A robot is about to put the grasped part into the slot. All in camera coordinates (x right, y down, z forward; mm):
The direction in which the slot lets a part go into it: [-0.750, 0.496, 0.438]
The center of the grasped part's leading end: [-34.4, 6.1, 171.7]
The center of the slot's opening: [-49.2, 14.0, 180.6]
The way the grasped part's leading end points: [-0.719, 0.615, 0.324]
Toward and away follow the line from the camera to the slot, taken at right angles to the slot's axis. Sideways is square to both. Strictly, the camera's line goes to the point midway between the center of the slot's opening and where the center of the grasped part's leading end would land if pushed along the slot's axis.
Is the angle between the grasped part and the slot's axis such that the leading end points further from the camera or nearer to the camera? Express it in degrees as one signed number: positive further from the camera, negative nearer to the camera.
-8

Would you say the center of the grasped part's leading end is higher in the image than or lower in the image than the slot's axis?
lower

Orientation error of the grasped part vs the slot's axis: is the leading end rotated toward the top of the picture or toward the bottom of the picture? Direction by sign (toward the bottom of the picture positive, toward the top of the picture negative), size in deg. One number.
6

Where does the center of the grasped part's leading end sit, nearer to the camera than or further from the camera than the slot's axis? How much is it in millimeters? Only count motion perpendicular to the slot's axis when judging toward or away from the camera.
0.8 mm nearer
